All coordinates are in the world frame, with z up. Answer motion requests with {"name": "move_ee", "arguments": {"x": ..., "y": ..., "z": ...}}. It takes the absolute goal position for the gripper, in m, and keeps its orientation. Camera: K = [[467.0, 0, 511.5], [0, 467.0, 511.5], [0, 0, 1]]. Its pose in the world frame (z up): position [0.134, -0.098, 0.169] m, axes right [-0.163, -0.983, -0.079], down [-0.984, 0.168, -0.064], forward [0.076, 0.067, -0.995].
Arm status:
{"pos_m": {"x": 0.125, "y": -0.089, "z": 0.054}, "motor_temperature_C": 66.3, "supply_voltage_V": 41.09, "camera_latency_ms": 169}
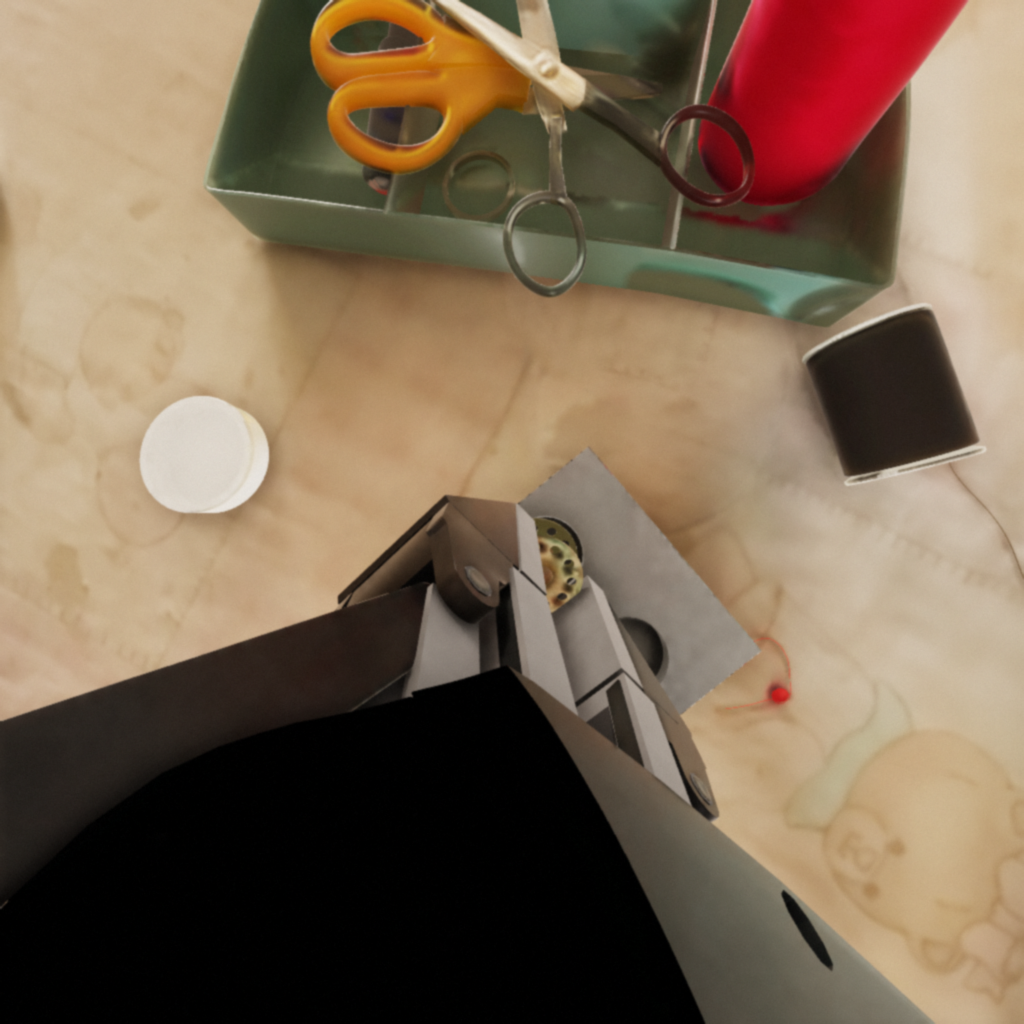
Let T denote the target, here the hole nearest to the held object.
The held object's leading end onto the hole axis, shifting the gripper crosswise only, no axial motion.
{"name": "move_ee", "arguments": {"x": 0.124, "y": -0.091, "z": 0.054}}
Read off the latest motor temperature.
66.3 C
